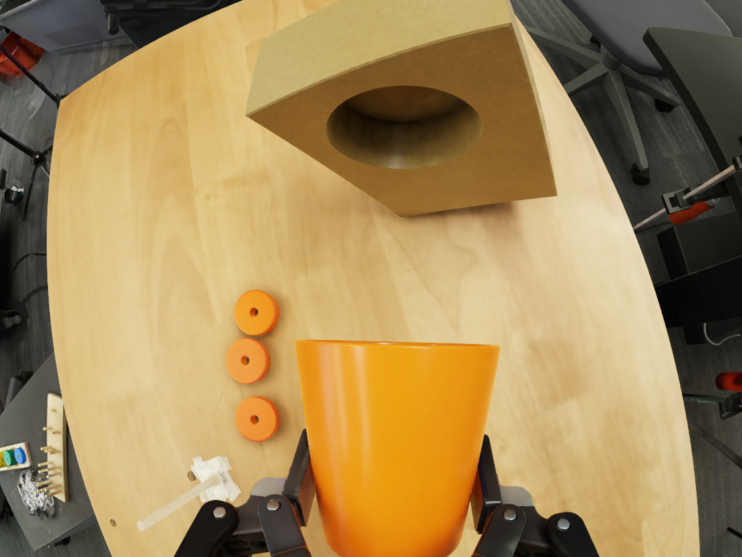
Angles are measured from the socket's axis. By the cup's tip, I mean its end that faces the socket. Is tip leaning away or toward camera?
toward
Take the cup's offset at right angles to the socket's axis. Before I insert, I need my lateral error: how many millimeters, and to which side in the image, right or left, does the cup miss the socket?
3.1 mm, left
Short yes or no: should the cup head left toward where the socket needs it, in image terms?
No
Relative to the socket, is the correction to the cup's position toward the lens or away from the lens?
Away from the lens
